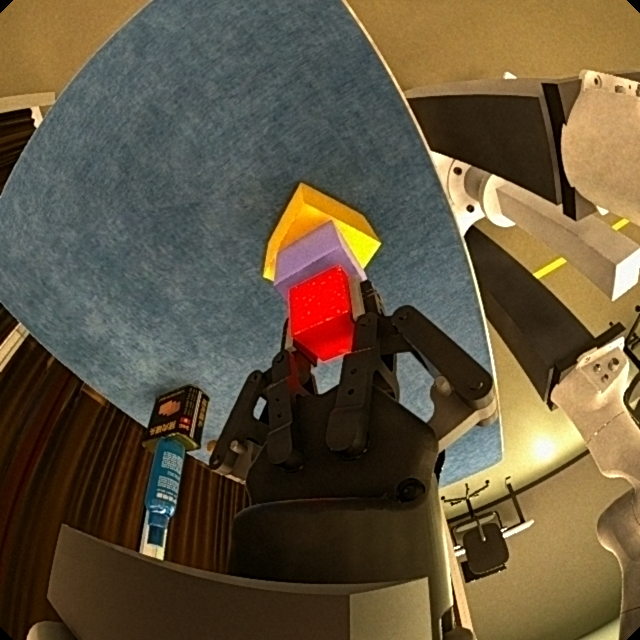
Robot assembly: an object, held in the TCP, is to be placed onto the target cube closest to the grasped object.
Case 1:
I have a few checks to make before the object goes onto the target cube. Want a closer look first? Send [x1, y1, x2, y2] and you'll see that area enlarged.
[230, 190, 430, 390]
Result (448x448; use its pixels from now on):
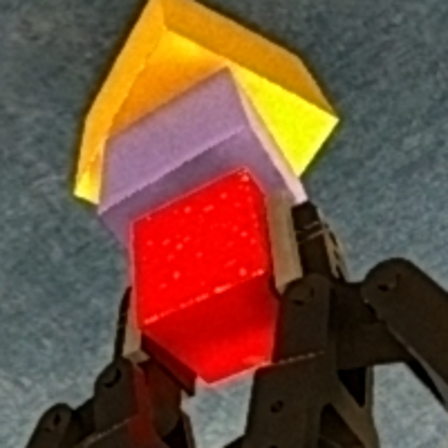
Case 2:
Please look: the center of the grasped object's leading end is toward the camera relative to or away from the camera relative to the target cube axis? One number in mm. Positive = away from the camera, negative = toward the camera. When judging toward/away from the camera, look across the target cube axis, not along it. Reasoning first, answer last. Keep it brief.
Leading end at (218, 231), target cube at (217, 233)
Gap along the axis ≈ 7.3 mm
Pushed straight on, it lands at (216, 218)
Its miss has a component of 15.5 px toward the camera
Scale that way ≈ 2.93 px/mm
Offset = 15.5 / 2.93 = 5.3 mm
Final answer: -5.3
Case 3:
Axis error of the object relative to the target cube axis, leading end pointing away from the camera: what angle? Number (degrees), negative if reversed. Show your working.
If it were straight, the object would be seen about 33° from end-on
It's seen about 47° from end-on
Its rear end leans 47 - 33 = 14° away from the camera, so its leading end points toward the camera
Final answer: -14
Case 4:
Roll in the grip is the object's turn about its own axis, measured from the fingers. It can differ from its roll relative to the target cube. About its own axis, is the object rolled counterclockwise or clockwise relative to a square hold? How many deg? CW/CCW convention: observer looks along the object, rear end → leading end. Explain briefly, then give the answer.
Across its leading end, its midline runs from (165, 256) to (274, 205)
Square in the fingers, that would run from (166, 257) to (273, 204)
So it's rolled about 2° clockwise
Final answer: clockwise, 2°
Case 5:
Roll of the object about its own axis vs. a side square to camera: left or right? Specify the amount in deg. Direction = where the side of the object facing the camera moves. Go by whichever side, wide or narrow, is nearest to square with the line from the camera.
left, 23°
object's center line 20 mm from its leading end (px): (227, 288)
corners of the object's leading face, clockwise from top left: (130, 222), (244, 165), (300, 241), (196, 287)
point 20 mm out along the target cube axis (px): (224, 274)
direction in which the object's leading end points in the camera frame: [-0.09, -0.78, 0.62]
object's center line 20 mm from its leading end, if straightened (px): (226, 274)
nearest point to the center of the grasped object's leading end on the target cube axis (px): (219, 247)
